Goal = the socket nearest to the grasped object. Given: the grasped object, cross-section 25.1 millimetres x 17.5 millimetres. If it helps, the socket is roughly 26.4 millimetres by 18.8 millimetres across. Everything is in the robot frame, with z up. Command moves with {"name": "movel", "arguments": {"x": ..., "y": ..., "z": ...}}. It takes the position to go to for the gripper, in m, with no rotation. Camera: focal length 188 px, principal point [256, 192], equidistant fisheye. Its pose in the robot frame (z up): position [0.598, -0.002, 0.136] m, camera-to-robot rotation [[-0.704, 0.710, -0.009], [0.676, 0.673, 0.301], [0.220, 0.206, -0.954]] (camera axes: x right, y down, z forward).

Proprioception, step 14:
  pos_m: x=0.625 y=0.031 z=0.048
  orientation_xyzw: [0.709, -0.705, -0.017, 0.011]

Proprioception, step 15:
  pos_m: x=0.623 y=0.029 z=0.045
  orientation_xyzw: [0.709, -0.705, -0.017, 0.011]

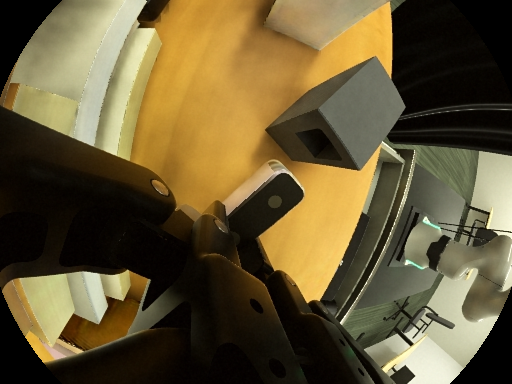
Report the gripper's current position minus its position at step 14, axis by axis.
x=-0.002 y=-0.002 z=-0.003
